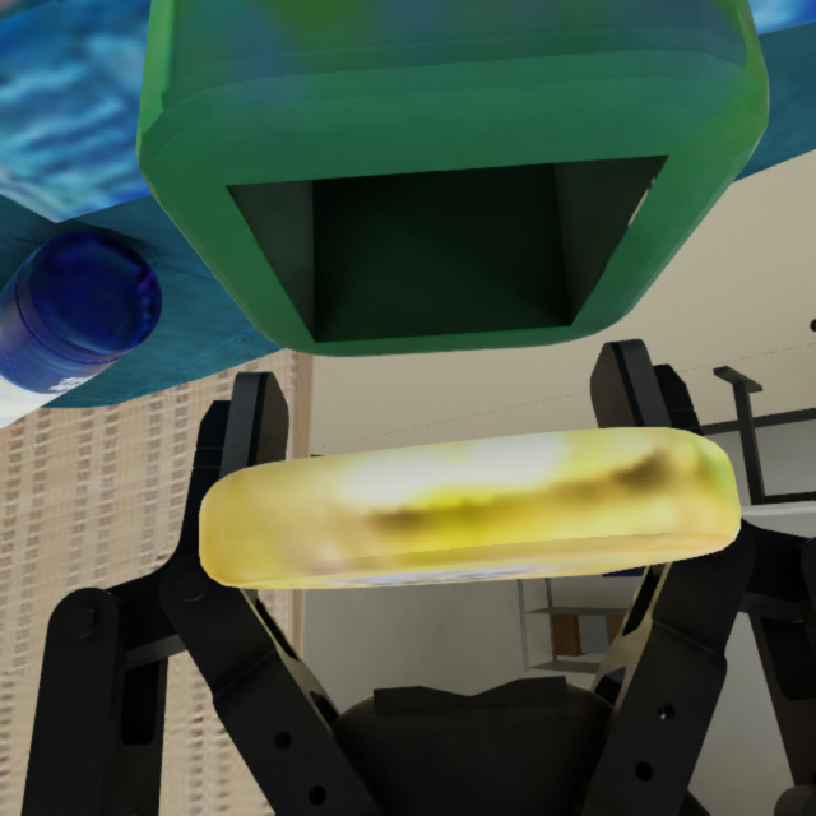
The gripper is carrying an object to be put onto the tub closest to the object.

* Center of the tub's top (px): (445, 281)
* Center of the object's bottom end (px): (452, 488)
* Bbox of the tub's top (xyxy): [109, 98, 805, 364]
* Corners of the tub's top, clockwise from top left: (109, 144), (805, 98), (604, 346), (283, 364)
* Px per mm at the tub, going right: 6.8
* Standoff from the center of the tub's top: 28 mm
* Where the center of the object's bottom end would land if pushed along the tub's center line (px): (443, 340)
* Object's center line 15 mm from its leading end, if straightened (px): (457, 574)
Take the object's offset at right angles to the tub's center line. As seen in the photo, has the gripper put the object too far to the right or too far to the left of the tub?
It has put it too far to the left.
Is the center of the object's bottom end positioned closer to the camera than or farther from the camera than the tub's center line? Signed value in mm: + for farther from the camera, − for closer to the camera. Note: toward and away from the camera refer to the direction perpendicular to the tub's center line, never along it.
27
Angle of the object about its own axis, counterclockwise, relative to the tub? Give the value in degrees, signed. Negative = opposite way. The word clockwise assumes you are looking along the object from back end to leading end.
0
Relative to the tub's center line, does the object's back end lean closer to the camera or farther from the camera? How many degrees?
Closer, 4°
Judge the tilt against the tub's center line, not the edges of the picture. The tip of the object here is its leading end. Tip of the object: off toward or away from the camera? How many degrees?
Away, 4°
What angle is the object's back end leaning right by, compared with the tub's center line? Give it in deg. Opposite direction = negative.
0
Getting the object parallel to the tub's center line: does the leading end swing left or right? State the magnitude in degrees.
0°
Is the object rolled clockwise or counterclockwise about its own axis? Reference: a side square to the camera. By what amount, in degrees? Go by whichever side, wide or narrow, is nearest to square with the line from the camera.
Clockwise, 2°
